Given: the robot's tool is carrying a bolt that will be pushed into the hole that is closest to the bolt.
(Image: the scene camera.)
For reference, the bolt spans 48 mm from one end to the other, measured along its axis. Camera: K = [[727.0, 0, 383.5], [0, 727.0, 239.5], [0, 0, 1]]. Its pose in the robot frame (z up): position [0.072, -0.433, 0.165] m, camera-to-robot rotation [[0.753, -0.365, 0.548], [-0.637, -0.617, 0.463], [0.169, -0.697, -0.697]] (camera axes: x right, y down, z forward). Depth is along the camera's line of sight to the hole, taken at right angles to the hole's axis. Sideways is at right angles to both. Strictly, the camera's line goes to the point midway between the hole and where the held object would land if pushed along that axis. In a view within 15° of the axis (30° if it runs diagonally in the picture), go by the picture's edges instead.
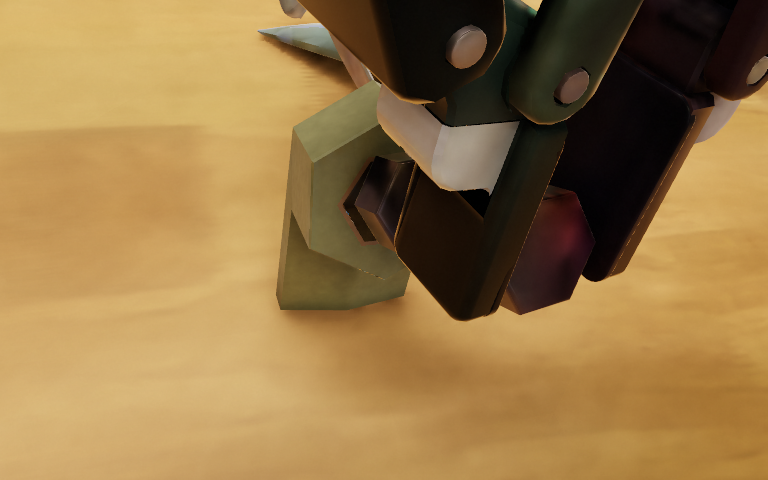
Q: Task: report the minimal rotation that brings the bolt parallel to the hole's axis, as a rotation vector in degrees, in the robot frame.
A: [11, -9, -13]
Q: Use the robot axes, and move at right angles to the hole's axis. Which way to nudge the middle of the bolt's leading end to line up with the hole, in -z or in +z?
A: -z
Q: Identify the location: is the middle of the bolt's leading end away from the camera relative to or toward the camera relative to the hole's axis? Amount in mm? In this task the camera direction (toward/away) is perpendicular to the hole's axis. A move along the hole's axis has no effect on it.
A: 3.4 mm toward
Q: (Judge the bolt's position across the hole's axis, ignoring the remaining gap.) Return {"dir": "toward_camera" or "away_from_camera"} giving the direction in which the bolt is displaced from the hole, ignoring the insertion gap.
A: {"dir": "toward_camera"}
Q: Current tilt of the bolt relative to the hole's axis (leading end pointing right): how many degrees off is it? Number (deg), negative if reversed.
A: -18
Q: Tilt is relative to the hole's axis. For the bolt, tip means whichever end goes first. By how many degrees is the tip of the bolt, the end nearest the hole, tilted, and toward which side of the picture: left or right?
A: 18° to the left
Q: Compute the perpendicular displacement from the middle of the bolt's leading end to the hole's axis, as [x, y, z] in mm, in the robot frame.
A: [0.3, -1.2, -3.5]
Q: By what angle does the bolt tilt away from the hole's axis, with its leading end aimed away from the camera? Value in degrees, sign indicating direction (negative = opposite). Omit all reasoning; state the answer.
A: 3
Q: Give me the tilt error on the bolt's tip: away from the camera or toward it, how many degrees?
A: Away from the camera, 3°
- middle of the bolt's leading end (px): [396, 195]
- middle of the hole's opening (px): [392, 200]
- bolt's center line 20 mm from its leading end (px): [450, 216]
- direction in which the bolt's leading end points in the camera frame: [-0.52, -0.26, 0.81]
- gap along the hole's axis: 4.1 mm
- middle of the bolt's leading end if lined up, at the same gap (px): [398, 209]
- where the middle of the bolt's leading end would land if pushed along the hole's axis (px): [390, 186]
